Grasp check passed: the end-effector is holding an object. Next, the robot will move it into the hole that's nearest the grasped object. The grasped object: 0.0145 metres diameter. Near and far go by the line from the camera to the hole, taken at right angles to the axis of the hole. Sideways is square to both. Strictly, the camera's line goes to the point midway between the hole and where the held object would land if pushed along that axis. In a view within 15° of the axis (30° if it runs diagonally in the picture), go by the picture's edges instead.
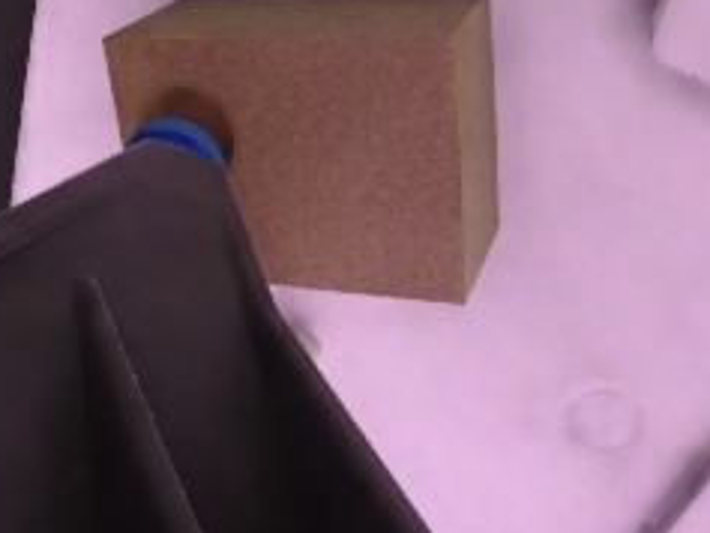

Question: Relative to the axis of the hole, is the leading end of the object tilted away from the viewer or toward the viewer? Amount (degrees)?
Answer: away, 4°

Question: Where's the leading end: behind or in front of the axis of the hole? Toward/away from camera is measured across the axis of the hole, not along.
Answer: in front

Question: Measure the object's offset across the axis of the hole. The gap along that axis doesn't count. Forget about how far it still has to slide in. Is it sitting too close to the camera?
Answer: Yes

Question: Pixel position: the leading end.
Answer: (176, 160)

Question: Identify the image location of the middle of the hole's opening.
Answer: (187, 135)

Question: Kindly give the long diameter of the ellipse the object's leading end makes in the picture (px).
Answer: 100 px

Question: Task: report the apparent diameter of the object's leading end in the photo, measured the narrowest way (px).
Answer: 81 px

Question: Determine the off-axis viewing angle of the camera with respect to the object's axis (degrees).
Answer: 36°

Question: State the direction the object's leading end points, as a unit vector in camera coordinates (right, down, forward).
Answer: [0.27, -0.56, 0.79]

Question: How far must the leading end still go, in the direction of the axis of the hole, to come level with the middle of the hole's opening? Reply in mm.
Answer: 15.5 mm

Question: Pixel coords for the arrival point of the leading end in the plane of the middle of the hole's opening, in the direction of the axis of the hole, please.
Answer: (223, 122)

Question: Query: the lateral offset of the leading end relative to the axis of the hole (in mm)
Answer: 7.3 mm
